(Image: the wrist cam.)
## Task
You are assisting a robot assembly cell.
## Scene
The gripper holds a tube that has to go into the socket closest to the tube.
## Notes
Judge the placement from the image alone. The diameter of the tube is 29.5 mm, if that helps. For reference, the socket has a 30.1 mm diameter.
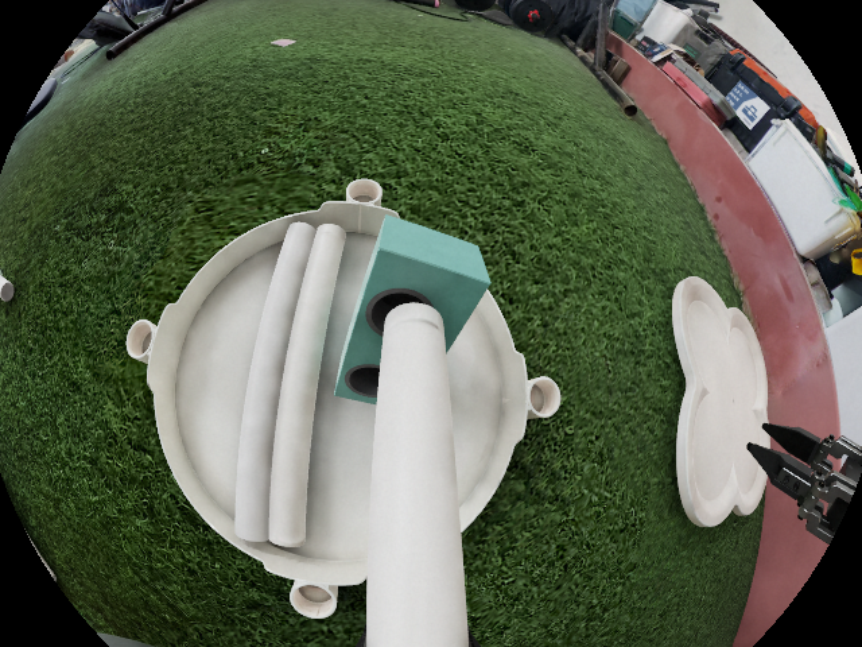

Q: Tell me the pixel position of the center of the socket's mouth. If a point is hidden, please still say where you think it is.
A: (400, 316)
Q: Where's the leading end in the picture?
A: (414, 325)
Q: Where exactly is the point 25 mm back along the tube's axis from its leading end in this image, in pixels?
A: (413, 363)
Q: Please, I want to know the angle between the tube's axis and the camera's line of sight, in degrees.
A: 43
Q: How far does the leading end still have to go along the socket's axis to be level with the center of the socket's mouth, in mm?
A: 7.0 mm
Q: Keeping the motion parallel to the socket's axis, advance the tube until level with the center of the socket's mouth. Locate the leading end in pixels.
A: (413, 316)
